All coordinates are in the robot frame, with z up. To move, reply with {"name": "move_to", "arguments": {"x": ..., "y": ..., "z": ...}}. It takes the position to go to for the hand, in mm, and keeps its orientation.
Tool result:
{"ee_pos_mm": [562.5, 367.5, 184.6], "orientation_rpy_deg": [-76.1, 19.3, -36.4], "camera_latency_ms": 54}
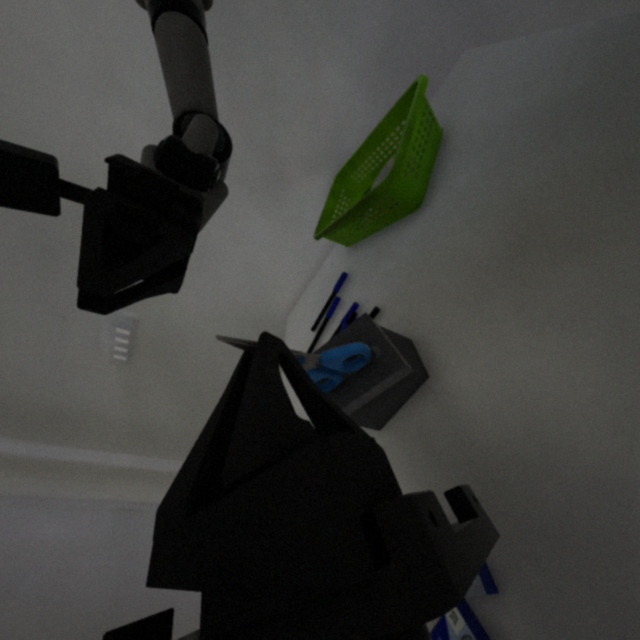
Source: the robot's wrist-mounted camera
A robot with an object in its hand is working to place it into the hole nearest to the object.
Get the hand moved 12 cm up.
{"name": "move_to", "arguments": {"x": 562.5, "y": 367.5, "z": 304.6}}

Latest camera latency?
54 ms
